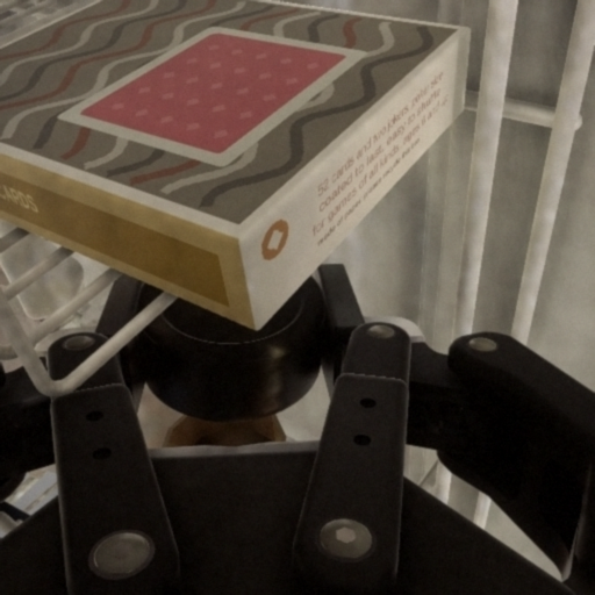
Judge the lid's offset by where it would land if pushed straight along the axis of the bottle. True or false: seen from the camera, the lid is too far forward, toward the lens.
True

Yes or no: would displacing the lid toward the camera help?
No

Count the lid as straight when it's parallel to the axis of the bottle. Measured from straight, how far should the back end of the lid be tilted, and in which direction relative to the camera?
5°, toward the camera

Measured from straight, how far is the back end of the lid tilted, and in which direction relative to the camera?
5°, away from the camera

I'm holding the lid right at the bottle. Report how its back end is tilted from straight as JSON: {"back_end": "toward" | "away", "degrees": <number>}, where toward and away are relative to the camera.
{"back_end": "away", "degrees": 5}

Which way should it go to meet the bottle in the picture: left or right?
Left

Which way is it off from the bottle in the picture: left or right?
Right

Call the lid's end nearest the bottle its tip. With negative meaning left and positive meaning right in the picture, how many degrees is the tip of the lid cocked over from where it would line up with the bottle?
-8°

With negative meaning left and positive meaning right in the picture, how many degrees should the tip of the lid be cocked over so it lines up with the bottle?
8°
